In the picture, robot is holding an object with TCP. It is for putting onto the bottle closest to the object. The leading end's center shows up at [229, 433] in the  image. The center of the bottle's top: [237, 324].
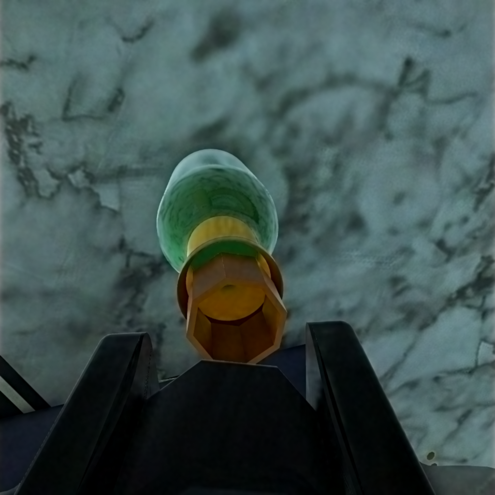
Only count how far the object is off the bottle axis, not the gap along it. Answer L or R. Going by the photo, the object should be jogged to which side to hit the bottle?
R
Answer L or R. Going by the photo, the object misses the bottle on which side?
L
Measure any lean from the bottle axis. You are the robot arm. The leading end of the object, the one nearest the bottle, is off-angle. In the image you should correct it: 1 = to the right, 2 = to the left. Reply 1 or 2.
2
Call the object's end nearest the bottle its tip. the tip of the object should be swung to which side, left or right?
left
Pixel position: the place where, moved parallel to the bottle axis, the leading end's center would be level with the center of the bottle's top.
[219, 333]
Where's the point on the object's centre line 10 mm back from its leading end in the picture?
[228, 488]
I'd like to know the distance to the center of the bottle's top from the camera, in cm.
9.7 cm
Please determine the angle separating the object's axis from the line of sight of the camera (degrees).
38.5°
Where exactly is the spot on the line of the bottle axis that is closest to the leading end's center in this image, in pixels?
[256, 421]
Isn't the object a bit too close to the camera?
No
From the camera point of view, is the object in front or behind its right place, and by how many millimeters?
Behind, 1 mm
